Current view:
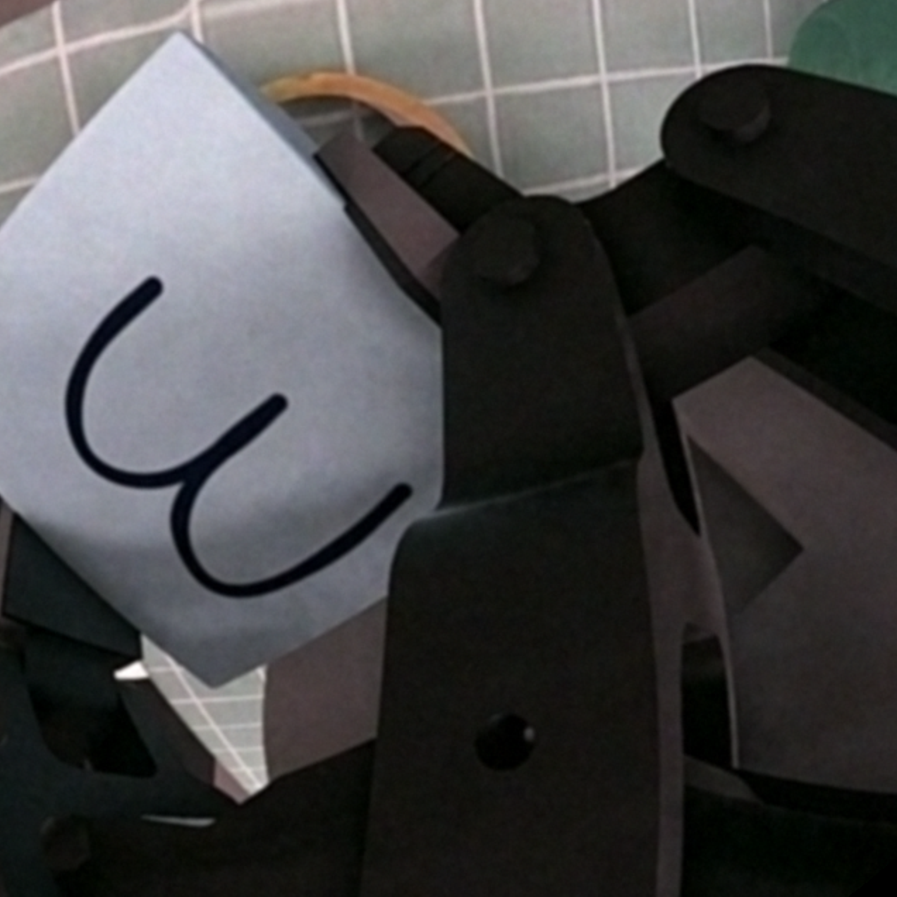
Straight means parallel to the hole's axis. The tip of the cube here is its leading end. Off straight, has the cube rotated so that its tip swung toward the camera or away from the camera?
Toward the camera

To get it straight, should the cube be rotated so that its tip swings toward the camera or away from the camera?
Away from the camera

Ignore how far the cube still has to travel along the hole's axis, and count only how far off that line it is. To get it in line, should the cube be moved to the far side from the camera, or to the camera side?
To the camera side, 19.6 mm.

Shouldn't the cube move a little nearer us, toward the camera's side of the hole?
Yes

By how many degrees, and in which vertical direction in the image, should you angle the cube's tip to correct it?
9° up

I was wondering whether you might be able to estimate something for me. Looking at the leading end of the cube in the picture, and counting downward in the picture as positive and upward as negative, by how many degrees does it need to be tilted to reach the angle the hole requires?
-9°

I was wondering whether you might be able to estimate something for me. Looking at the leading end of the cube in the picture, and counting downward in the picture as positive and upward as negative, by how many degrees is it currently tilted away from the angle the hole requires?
+9°
